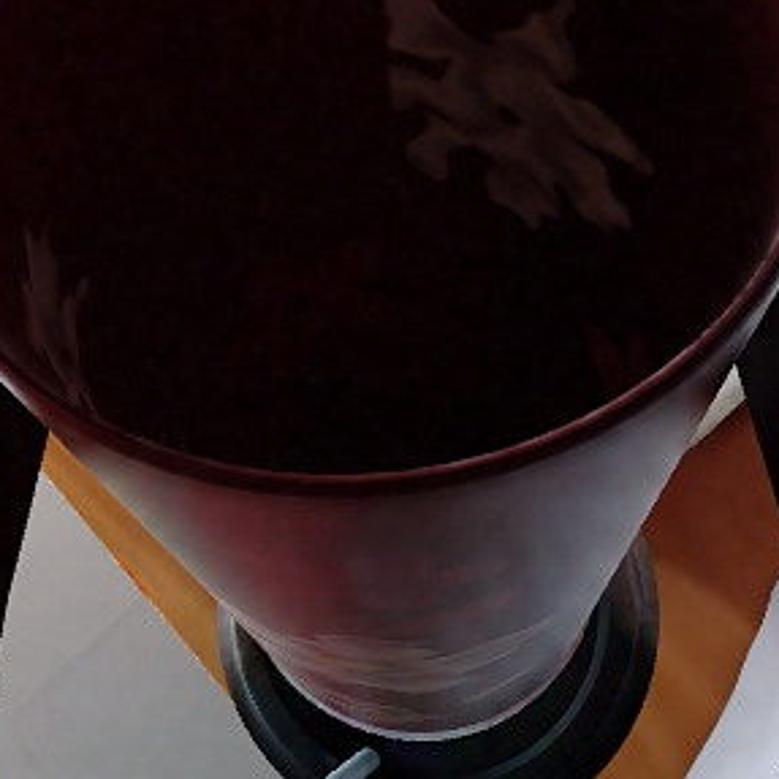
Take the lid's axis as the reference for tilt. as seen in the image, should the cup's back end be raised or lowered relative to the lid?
it should be lowered.
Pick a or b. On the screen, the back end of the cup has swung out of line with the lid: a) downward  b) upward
b
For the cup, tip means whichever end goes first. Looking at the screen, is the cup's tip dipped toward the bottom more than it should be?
Yes
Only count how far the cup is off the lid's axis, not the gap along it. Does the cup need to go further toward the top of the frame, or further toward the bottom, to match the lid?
Further toward the bottom
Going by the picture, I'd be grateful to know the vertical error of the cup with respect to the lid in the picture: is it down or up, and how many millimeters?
Up, 4.1 mm
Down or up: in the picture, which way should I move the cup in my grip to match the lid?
down
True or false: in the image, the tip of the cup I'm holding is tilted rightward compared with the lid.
False
